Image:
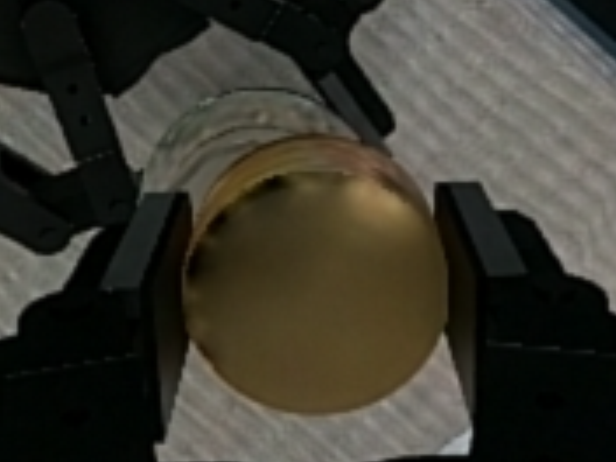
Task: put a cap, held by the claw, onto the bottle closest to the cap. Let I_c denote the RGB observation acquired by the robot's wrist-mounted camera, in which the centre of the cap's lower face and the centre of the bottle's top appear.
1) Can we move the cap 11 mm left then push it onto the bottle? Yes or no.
No. Tilt the cap's tail end 14° up in the image, pivoting on its leading end. Then make that move, and guide it straight on.
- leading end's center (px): [315, 250]
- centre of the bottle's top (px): [253, 237]
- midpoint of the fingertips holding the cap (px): [314, 256]
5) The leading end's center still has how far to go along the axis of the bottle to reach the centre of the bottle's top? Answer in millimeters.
Hard to tell from nearly end-on: roughly 9 to 27 mm. A look from the side would help.
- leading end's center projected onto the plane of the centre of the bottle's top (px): [313, 238]
